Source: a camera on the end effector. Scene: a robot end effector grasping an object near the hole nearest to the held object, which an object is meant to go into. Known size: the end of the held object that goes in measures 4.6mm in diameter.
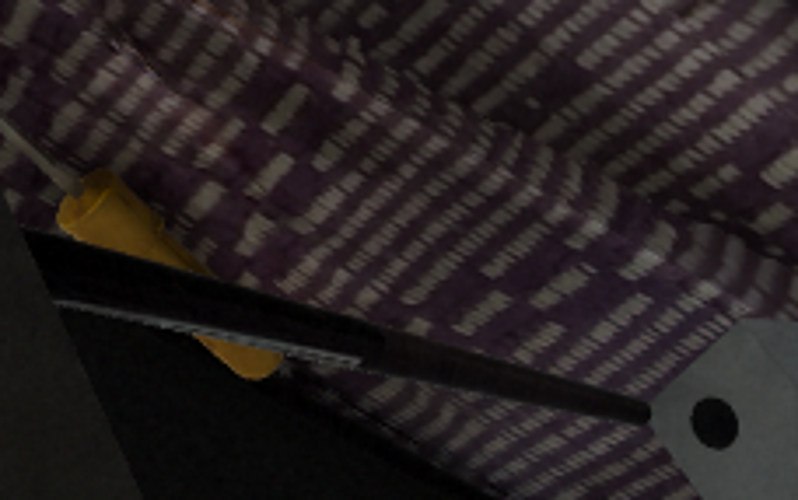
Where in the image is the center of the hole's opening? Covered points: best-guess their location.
(714, 423)

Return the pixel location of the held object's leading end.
(643, 413)

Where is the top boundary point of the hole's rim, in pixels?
(711, 398)

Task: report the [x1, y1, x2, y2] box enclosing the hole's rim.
[692, 399, 736, 447]

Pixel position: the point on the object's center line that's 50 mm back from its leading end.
(377, 349)

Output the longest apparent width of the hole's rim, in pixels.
50 px

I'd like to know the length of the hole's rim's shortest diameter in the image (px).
42 px

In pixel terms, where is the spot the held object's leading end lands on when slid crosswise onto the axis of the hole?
(688, 423)

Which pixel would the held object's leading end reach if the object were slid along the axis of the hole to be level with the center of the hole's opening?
(668, 414)

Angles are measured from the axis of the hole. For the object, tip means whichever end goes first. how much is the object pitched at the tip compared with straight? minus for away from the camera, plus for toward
-10°

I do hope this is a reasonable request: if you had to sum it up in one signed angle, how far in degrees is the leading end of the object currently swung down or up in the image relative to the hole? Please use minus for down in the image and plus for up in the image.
-7°

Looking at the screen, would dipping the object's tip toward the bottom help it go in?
No

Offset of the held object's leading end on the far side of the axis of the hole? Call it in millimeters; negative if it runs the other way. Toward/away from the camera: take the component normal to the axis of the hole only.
5.9

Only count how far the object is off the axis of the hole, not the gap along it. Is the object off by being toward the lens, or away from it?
Away from the lens, 5.9 mm.
